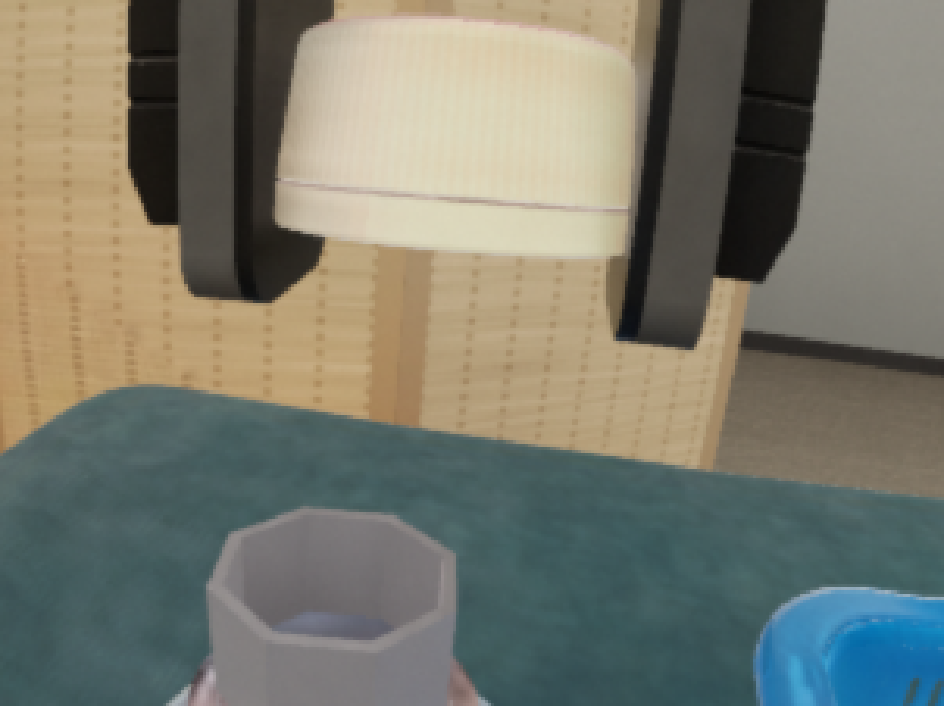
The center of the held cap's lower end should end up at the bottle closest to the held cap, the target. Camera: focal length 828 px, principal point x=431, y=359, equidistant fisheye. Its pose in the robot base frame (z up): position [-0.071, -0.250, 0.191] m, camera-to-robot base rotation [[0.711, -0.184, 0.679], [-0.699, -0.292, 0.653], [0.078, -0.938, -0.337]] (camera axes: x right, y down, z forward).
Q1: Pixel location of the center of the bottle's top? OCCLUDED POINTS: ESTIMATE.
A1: x=336, y=570

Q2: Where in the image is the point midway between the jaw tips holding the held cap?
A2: x=454, y=224

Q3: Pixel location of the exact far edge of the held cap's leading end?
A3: x=443, y=219

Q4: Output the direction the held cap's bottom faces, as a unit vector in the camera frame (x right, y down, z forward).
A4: [-0.08, 0.97, 0.24]

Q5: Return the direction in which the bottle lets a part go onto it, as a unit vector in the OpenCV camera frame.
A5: [-0.08, 0.94, 0.34]

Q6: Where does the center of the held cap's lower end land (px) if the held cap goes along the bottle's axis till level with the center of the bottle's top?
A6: x=423, y=556

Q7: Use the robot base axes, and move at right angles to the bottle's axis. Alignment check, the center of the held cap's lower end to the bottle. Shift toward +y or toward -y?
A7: +y

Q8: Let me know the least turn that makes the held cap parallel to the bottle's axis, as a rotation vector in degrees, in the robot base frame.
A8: [4, -4, 0]

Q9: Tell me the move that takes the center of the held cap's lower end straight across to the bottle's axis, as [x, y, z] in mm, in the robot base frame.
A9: [-8.8, 3.3, 0.0]

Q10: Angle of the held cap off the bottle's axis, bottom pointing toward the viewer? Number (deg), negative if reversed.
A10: 6

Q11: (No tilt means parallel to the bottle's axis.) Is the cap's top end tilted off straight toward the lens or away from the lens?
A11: Away from the lens, 6 degrees.

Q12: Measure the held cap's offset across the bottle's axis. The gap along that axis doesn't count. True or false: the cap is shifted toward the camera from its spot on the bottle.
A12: False

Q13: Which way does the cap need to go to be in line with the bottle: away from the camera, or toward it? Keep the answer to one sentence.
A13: It needs to go toward the camera.
